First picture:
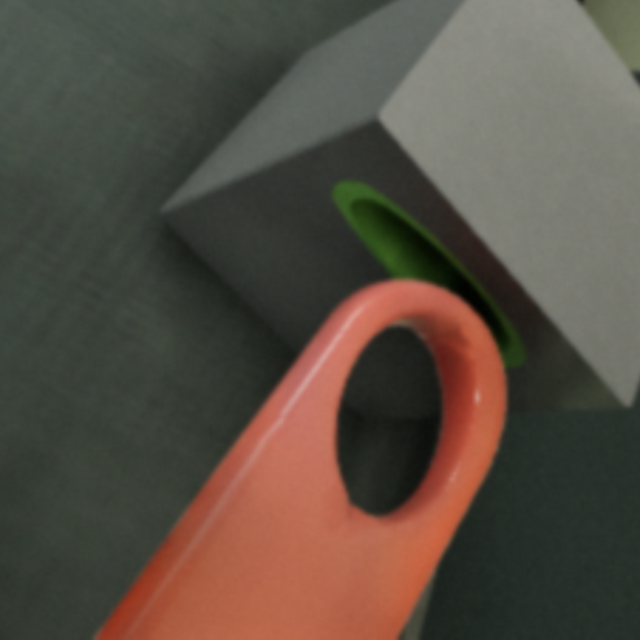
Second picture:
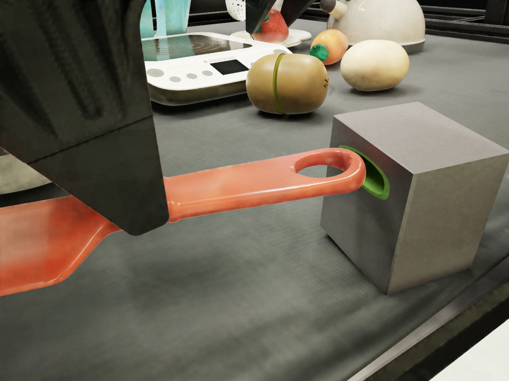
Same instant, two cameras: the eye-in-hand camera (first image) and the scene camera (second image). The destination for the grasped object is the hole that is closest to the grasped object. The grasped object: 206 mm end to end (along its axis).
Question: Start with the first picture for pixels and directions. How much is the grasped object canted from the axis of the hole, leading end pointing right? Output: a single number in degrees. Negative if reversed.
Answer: 1
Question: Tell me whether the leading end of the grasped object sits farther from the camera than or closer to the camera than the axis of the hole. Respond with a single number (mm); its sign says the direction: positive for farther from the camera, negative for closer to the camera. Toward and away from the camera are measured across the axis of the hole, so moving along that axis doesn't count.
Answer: -2.3
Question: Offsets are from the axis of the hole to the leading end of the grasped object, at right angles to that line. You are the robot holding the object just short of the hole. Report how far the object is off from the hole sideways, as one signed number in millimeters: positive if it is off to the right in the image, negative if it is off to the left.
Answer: +4.6 mm
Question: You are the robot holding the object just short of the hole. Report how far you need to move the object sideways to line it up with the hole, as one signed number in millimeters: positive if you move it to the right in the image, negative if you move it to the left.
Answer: -4.6 mm
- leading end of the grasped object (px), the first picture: x=460, y=312
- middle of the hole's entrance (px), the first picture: x=432, y=278
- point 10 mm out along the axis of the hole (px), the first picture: x=392, y=347
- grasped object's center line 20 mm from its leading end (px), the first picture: x=369, y=470
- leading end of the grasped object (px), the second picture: x=359, y=163
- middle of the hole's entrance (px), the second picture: x=361, y=169
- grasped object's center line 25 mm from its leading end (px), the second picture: x=292, y=176
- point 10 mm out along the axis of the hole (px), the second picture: x=336, y=174
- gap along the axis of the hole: 3.3 mm
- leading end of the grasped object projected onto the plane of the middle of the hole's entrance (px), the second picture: x=367, y=162
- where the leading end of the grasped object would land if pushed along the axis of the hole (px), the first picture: x=472, y=289
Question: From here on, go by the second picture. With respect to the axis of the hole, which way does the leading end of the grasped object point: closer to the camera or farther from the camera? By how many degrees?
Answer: 1° closer
